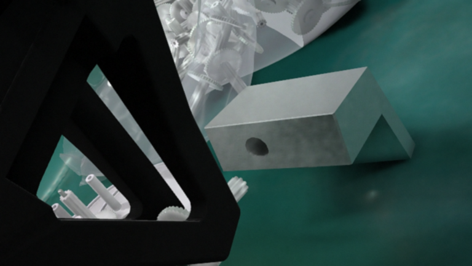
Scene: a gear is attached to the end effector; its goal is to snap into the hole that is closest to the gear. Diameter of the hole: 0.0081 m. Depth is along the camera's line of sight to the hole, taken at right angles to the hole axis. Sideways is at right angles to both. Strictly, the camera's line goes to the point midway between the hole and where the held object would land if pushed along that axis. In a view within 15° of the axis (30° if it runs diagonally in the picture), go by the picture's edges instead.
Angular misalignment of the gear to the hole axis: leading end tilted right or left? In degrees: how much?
right, 3°
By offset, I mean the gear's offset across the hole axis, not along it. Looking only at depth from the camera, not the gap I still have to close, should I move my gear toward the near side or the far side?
Toward the near side.
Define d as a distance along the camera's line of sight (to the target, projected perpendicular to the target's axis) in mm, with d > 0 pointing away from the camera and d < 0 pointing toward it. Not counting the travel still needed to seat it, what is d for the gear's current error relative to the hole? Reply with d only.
2.0
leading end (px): (239, 184)
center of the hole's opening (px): (256, 148)
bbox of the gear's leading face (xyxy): [231, 176, 248, 192]
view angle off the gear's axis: 52°
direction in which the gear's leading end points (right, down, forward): [0.54, -0.52, 0.66]
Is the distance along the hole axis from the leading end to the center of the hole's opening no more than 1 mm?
no
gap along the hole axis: 14.4 mm
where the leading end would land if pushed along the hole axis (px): (261, 158)
